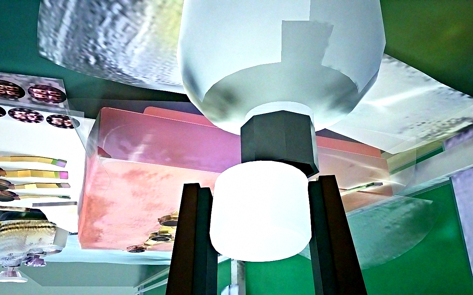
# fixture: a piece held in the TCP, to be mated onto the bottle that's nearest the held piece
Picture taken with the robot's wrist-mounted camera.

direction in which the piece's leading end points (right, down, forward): [0.00, -0.81, 0.59]
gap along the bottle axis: 4.1 mm
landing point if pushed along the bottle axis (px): [260, 173]
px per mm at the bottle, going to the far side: 1.1
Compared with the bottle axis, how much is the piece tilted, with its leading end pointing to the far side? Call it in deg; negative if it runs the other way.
14
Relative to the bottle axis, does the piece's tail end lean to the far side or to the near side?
near side
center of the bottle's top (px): [281, 172]
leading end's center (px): [261, 186]
